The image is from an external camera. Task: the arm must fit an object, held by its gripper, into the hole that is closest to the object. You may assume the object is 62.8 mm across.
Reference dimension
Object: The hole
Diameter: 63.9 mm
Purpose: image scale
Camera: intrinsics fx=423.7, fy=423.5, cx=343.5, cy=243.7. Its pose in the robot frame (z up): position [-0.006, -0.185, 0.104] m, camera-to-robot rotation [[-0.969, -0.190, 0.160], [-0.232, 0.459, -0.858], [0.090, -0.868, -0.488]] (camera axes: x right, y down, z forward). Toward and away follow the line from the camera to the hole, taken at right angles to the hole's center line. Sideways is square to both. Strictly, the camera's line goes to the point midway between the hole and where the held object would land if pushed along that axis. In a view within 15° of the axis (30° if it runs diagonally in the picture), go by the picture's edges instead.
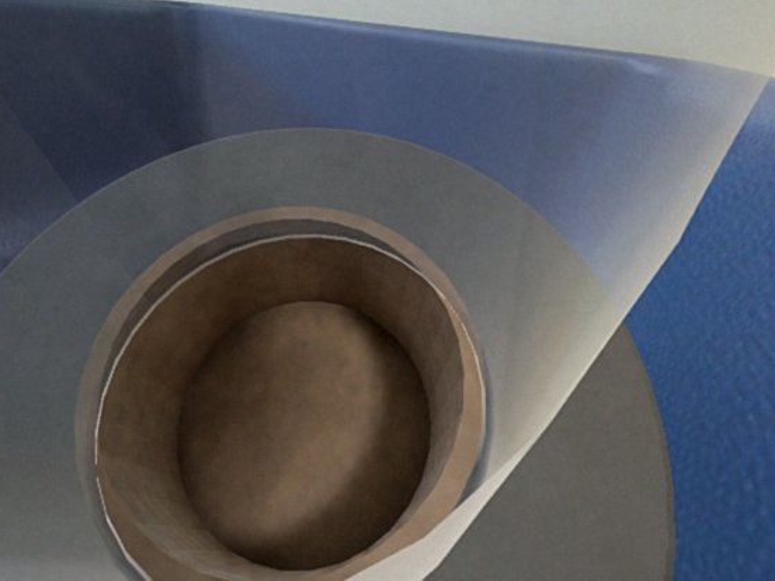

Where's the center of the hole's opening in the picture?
[283, 357]
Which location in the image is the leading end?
[291, 378]
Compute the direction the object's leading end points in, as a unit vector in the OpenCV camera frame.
[0.05, 0.64, 0.76]
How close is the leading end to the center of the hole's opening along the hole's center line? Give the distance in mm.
5.0 mm
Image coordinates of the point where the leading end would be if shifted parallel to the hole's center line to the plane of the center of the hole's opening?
[295, 388]
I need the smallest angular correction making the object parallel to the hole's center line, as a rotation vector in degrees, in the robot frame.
[-4, -3, 1]
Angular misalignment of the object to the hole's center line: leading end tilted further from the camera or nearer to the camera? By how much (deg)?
5 degrees nearer
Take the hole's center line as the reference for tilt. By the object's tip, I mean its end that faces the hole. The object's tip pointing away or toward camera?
toward
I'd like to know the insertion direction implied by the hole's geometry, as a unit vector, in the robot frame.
[0.00, -0.44, -0.90]
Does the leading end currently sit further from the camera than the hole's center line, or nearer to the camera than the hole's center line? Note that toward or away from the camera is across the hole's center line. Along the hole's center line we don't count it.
nearer
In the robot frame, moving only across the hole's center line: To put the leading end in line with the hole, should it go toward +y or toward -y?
-y
